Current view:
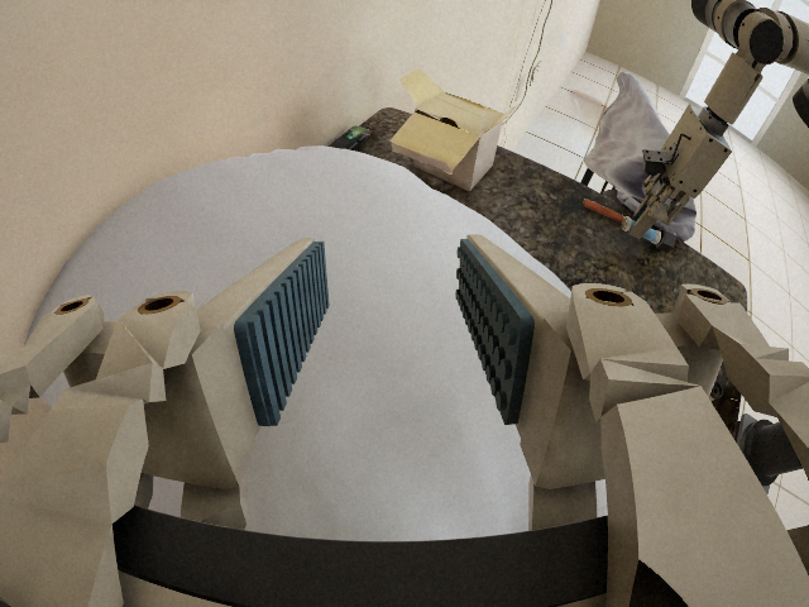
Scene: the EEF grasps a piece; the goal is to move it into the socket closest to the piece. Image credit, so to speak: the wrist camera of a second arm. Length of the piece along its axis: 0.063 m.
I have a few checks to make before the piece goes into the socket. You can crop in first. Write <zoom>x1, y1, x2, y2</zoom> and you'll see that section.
<zoom>560, 160, 690, 290</zoom>
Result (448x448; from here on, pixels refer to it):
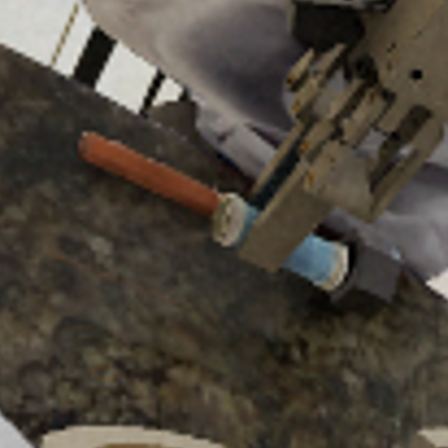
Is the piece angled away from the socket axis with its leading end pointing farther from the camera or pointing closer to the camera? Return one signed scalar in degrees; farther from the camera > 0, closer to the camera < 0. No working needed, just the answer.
6
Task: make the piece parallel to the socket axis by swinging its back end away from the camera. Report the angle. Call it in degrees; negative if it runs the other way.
6
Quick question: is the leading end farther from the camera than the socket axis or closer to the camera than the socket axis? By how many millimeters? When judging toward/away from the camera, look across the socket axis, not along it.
Hard to tell from this view: probably between 7 mm closer and 13 mm farther. A closer look or another angle would help.
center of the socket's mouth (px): (344, 264)
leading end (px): (335, 268)
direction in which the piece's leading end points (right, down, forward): [0.95, 0.30, -0.08]
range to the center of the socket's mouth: 58.3 cm
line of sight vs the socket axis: 66 degrees
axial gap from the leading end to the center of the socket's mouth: 3 mm
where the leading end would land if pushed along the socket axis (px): (341, 271)
